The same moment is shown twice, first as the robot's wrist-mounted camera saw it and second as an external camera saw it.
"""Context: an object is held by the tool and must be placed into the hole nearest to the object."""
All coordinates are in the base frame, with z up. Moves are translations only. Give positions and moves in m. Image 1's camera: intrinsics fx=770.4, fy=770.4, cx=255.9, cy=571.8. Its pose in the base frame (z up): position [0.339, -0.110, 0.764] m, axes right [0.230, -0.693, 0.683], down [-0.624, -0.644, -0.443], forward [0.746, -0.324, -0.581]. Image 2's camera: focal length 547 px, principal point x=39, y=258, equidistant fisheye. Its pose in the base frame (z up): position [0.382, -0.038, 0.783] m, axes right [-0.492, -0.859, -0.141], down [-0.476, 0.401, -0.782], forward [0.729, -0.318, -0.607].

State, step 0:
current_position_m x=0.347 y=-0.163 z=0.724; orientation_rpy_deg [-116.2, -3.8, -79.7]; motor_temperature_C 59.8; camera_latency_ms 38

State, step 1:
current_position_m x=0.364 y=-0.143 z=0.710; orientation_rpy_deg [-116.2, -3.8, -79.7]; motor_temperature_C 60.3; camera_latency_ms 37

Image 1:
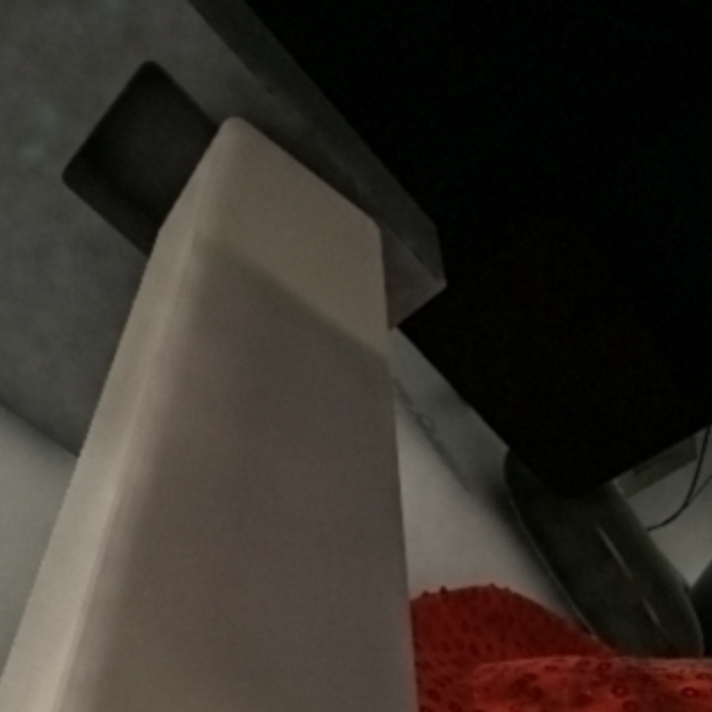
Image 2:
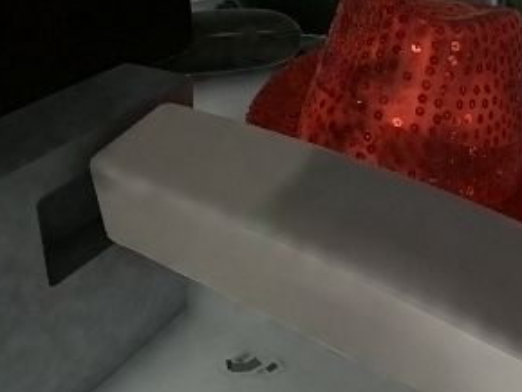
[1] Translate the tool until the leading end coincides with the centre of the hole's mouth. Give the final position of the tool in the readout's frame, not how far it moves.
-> x=0.363 y=-0.127 z=0.701

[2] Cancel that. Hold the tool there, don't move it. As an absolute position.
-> x=0.364 y=-0.143 z=0.710
